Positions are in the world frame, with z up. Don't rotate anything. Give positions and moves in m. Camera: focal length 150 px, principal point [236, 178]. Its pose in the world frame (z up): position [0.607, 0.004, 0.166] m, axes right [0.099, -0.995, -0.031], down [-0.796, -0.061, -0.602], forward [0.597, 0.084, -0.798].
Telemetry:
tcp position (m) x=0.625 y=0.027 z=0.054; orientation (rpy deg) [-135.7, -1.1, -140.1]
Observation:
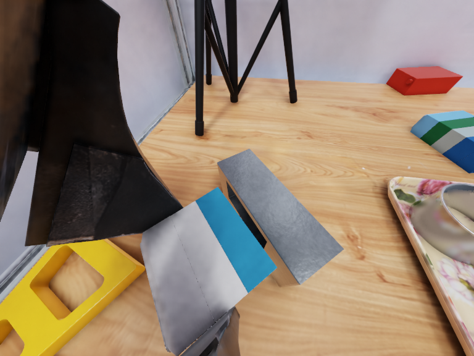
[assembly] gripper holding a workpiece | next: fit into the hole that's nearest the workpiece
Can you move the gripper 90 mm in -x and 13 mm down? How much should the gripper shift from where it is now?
x=-0.090 y=0.000 z=-0.013
